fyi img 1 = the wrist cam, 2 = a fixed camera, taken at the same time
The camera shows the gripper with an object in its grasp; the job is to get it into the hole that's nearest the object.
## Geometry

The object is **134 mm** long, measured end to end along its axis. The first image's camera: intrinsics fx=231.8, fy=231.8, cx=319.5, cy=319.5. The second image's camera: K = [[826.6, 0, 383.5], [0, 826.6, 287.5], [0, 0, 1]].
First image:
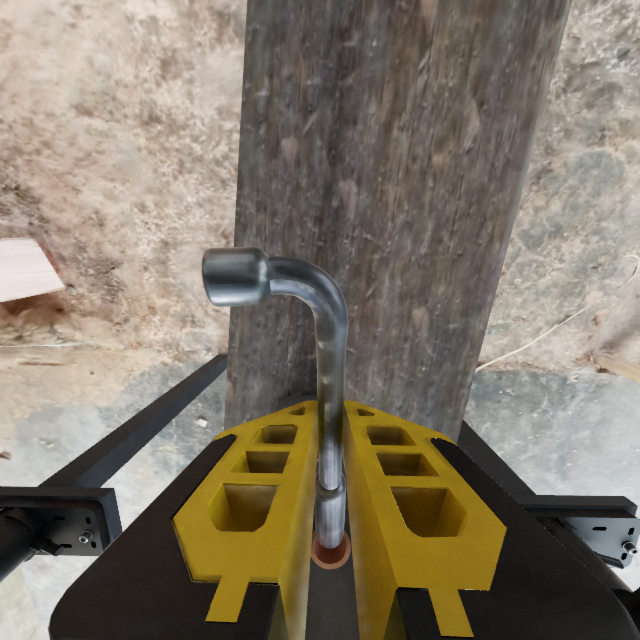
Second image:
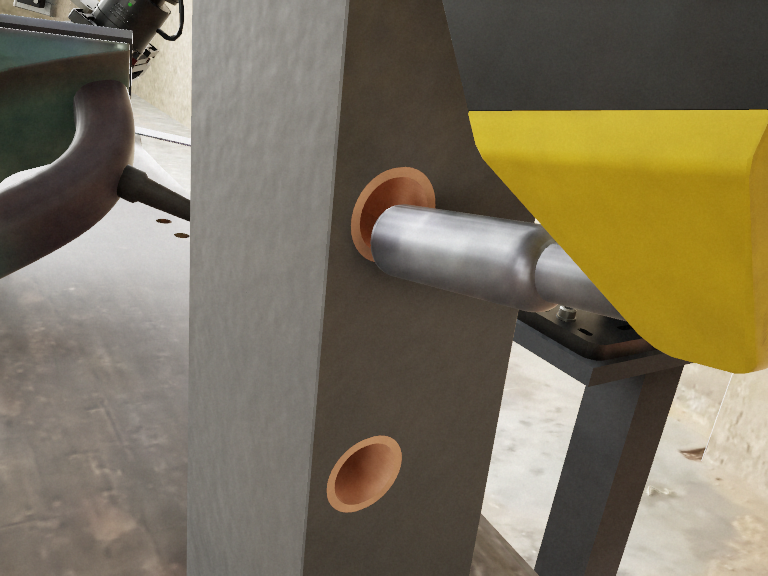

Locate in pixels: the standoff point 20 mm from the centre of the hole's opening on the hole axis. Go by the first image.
x=329, y=509
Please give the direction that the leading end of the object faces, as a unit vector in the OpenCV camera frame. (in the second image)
[-0.61, -0.17, 0.77]
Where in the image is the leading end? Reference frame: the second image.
x=397, y=239
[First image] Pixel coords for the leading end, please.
x=329, y=531
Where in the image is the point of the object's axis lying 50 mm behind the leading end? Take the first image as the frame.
x=328, y=461
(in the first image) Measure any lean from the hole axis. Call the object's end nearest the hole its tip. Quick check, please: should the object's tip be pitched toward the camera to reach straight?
Yes
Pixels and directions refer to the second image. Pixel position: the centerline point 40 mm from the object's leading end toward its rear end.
x=560, y=271
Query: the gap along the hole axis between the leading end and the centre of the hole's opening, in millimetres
2.2 mm
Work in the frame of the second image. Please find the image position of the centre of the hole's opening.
x=394, y=215
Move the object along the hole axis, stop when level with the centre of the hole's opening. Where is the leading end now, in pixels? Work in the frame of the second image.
x=390, y=236
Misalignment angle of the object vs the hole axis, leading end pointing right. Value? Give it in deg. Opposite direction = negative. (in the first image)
0.7
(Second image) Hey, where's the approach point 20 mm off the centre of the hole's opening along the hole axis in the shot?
x=462, y=252
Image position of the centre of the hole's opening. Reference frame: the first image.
x=329, y=544
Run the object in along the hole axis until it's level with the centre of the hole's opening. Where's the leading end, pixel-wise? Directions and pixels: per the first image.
x=329, y=534
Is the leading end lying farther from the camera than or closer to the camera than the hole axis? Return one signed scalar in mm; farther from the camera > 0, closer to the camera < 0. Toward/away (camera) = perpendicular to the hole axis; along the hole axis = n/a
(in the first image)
4.1
